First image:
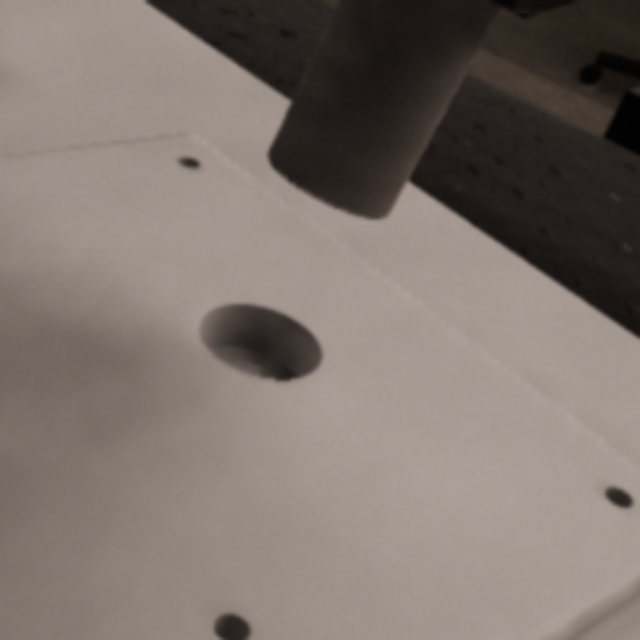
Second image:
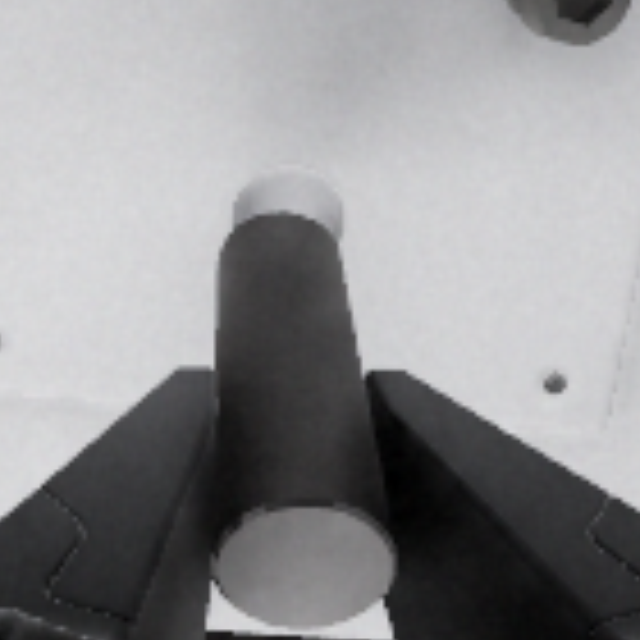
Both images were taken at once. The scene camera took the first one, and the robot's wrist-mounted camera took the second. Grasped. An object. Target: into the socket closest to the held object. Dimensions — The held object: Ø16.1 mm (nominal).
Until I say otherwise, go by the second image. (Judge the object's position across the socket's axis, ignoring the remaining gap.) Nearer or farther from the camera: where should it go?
farther
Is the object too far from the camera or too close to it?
Too close to the camera, by 2.1 mm.
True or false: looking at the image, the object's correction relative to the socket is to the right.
True
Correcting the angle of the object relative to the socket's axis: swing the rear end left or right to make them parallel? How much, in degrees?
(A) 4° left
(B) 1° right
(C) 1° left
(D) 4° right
D
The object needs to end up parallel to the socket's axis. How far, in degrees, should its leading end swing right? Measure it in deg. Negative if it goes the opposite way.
-4
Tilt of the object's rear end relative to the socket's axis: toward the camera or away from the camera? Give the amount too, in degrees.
away, 13°
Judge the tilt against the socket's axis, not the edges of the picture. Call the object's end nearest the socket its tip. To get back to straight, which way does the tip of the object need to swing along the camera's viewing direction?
Away from the camera
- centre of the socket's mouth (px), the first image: x=260, y=339
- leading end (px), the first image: x=326, y=187
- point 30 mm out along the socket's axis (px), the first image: x=328, y=130
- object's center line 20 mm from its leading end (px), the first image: x=411, y=19
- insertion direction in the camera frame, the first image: [-0.22, 0.72, 0.66]
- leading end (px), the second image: x=279, y=264
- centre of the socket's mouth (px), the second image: x=288, y=221
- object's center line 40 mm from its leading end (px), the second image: x=297, y=491
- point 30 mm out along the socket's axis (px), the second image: x=307, y=288
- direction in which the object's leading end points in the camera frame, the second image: [0.02, -0.48, 0.88]
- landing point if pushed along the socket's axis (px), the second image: x=267, y=212
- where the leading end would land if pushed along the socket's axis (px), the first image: x=270, y=354
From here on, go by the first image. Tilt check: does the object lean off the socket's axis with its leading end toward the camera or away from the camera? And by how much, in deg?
toward, 11°
